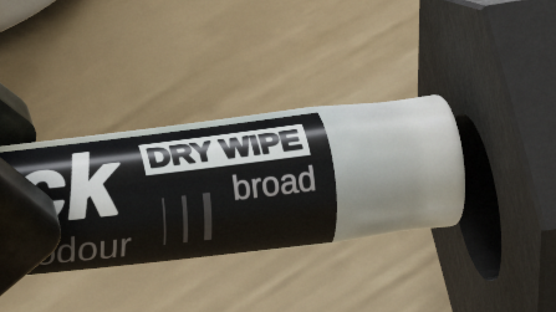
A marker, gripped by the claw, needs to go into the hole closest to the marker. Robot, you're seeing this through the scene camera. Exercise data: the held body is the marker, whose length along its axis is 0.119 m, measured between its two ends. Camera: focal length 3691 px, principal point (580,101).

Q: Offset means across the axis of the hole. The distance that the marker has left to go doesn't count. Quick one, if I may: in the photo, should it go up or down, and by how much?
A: Down, 5.8 mm
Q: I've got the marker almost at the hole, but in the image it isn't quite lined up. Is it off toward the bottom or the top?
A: top
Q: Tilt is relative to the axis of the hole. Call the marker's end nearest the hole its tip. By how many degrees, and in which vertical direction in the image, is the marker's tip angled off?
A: 3° down
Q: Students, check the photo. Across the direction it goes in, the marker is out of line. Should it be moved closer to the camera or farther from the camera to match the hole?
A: Farther
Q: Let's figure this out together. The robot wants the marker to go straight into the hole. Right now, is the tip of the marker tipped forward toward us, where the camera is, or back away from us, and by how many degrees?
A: Back away from us, 2 degrees.
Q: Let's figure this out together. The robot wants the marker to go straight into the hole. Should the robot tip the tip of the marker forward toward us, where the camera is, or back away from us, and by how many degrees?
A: Forward toward us, 2 degrees.
